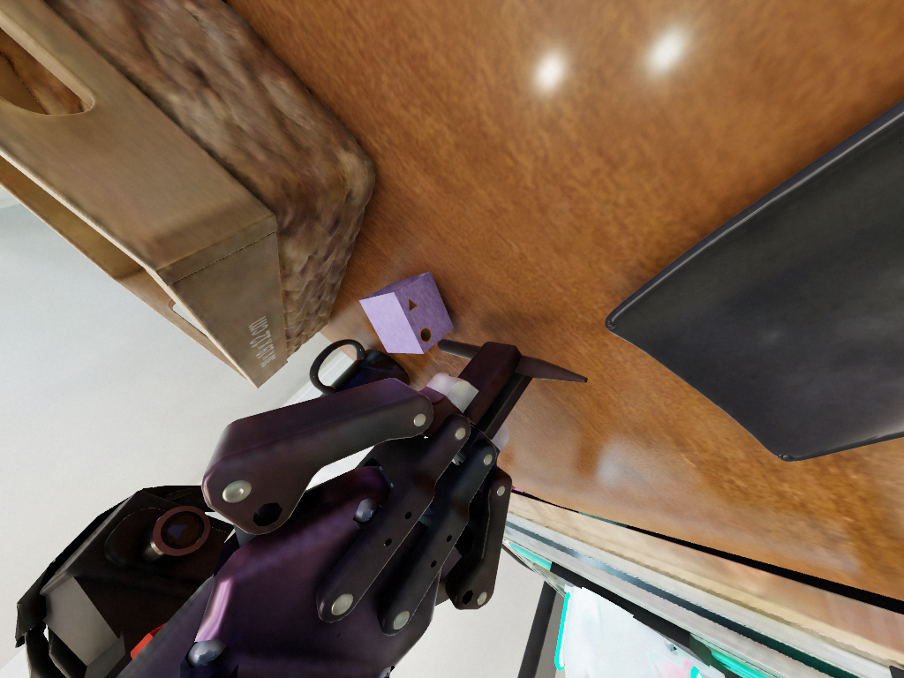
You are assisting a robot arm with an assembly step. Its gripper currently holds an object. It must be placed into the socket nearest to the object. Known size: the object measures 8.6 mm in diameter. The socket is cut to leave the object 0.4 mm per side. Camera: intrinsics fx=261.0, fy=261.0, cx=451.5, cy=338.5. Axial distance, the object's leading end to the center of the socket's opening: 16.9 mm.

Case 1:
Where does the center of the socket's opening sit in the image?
(425, 334)
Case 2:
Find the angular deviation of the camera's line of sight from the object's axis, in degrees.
32
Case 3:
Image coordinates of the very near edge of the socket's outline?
(420, 334)
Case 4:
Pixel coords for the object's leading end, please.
(440, 344)
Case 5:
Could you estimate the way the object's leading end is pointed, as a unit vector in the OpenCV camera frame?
[-0.55, -0.11, 0.83]
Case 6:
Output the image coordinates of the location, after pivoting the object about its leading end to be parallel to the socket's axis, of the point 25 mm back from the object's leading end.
(468, 344)
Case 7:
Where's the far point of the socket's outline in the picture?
(430, 334)
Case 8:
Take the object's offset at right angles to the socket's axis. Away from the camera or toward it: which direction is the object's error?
Toward the camera.
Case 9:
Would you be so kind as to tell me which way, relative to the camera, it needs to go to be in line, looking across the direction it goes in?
Away from the camera
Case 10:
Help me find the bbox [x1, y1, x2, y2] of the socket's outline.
[420, 328, 430, 341]
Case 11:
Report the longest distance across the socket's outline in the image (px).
13
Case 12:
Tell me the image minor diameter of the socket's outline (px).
10
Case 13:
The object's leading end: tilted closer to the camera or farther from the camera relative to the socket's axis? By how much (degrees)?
13° farther
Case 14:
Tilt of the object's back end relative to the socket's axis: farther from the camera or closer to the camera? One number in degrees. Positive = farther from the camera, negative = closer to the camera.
-13
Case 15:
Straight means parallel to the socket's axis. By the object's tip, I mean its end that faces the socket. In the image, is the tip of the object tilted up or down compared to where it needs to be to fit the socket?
up
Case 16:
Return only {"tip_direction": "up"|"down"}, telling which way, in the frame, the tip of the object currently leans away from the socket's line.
{"tip_direction": "up"}
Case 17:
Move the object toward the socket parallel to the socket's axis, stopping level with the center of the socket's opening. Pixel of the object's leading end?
(424, 344)
